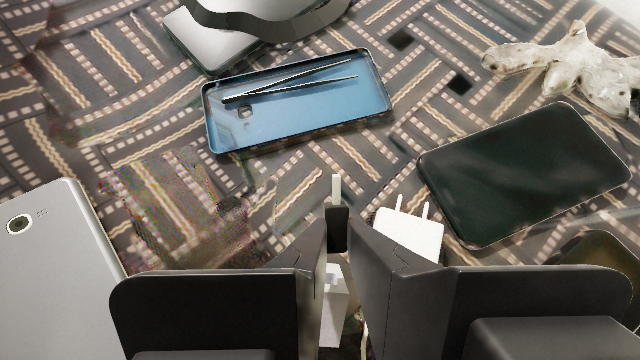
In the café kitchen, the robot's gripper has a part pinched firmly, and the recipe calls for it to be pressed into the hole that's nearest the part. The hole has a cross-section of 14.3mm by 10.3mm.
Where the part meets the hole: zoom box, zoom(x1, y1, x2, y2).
zoom(240, 150, 450, 360)
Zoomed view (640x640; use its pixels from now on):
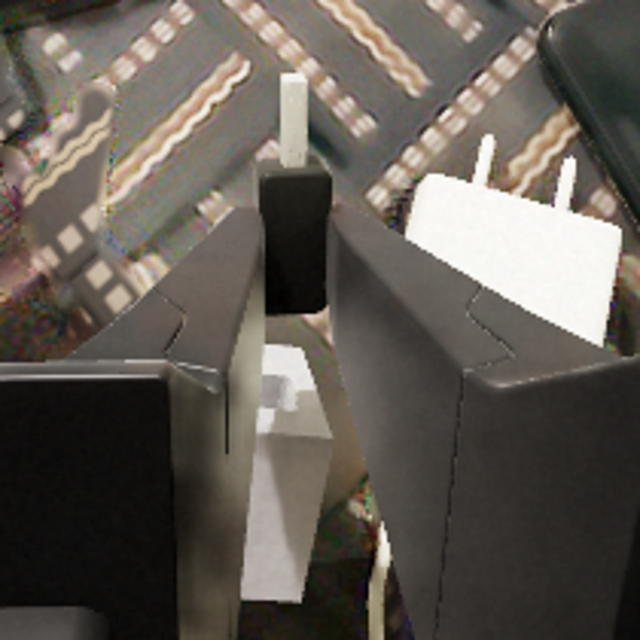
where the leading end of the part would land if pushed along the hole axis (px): (268, 423)
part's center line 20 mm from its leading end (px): (292, 187)
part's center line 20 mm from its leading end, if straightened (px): (313, 183)
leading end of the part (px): (290, 304)
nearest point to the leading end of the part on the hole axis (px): (276, 278)
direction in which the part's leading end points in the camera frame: [0.00, 0.96, 0.28]

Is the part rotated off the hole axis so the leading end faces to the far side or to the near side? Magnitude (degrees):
9° to the far side

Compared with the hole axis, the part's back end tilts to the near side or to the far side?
near side
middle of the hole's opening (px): (255, 389)
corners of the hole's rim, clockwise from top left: (213, 368), (290, 376), (300, 411), (217, 403)

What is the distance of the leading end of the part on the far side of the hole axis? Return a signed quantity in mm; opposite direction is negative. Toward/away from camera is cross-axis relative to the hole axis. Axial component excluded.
-9

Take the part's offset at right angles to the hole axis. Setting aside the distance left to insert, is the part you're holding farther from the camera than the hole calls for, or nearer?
Nearer
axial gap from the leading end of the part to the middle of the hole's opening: 21 mm
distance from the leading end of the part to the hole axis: 9 mm
